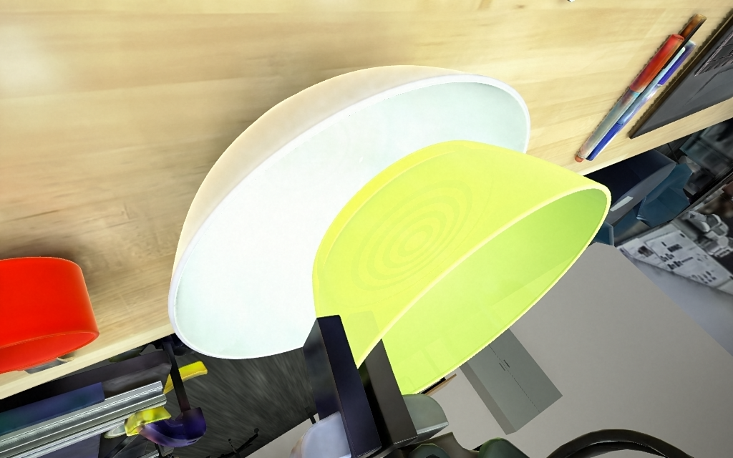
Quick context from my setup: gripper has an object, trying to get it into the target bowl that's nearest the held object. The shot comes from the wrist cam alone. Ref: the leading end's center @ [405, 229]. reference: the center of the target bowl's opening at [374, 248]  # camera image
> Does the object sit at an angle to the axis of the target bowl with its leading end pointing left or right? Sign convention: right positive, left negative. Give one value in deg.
-3
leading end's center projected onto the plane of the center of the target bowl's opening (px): [397, 218]
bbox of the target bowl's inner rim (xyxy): [178, 83, 524, 354]
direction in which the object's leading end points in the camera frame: [-0.53, -0.66, 0.53]

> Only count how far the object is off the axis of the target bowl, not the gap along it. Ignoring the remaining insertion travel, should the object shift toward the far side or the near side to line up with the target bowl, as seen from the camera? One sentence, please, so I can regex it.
It should shift toward the far side.

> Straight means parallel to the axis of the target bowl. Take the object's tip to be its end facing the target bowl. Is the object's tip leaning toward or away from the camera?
It's leaning away from the camera.

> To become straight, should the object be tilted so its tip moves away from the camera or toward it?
It should be tilted so its tip moves toward the camera.
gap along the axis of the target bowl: 6.3 mm
